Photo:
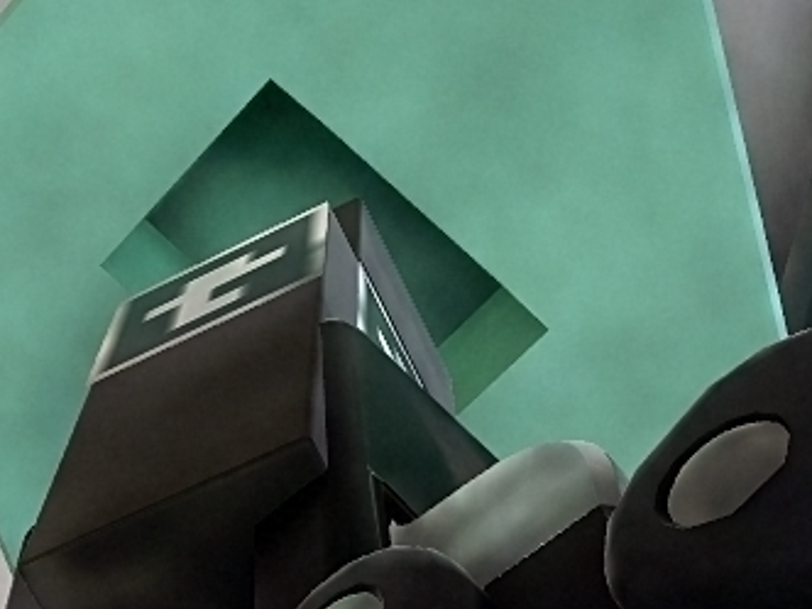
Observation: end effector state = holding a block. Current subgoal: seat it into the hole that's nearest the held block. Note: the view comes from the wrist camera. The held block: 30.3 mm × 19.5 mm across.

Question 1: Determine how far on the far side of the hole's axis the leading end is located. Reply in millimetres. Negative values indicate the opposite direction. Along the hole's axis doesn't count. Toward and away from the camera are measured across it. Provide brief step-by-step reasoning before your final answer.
Leading end at [311, 333], hole at [322, 297]
Gap along the axis ≈ 2.9 mm
Pushed straight in, it lands at [312, 322]
Its miss has a component of 25.5 px away from the camera
Scale that way ≈ 9.95 px/mm
Offset = 25.5 / 9.95 = 2.6 mm
=> 2.6

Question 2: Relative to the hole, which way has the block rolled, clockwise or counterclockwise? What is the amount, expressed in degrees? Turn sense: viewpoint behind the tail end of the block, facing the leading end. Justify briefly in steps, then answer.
Across its leading end, its midline runs from [218, 375] to [407, 289]
Matched to the hole, that would run from [241, 403] to [384, 260]
So it's rolled about 21° clockwise
=> 21 deg clockwise

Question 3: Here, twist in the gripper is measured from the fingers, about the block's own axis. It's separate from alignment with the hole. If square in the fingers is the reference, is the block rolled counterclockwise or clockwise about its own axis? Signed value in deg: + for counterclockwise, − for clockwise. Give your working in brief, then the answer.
Across its leading end, its midline runs from [218, 375] to [407, 289]
Square in the fingers, that would run from [233, 395] to [392, 268]
So it's rolled about 14° clockwise
=> -14

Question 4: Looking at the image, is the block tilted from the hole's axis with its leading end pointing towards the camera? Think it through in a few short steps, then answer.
If it were straight, the block would be seen about 21° from end-on
It's seen about 19° from end-on
Its tail end leans 21 - 19 = 2° towards the camera, so its leading end points away from the camera
=> No
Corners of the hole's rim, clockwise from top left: [271, 76], [551, 329], [368, 498], [97, 266]
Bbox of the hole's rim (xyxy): [97, 76, 551, 498]
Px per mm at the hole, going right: 10.7
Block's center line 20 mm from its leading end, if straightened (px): [304, 419]
